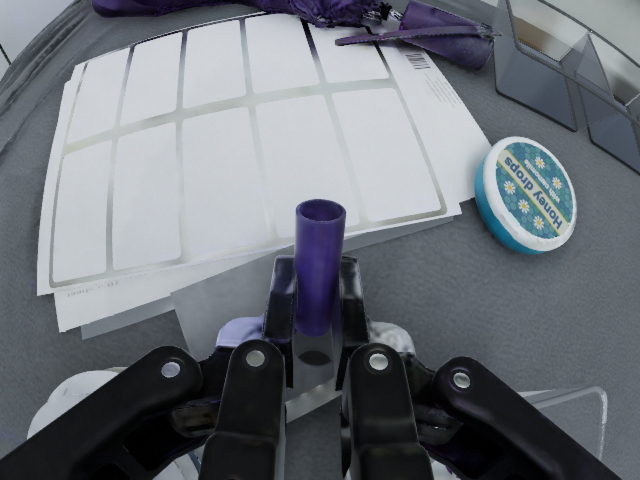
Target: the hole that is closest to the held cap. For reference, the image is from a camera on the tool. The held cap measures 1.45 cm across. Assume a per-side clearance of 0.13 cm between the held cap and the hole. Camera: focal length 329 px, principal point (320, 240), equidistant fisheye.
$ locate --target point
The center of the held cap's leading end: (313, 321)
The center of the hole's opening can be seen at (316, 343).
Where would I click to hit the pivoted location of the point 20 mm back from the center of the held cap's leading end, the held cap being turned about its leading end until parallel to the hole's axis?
(315, 291)

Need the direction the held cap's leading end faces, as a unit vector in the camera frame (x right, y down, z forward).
[-0.06, 0.83, 0.55]

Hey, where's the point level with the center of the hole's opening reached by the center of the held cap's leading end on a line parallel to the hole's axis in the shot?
(313, 325)

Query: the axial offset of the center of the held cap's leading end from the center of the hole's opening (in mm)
3.1

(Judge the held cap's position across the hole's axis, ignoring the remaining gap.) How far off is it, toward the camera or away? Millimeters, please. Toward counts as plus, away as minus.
-6.9 mm

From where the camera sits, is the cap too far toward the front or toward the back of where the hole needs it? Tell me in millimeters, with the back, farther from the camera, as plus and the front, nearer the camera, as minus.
+6.9 mm

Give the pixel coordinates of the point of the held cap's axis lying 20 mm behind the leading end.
(316, 279)

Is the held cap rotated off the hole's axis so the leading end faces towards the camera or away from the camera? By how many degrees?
14.3° towards

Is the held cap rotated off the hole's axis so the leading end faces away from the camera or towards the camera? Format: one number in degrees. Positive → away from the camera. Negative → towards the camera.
-14.3

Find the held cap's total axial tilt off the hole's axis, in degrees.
14.3
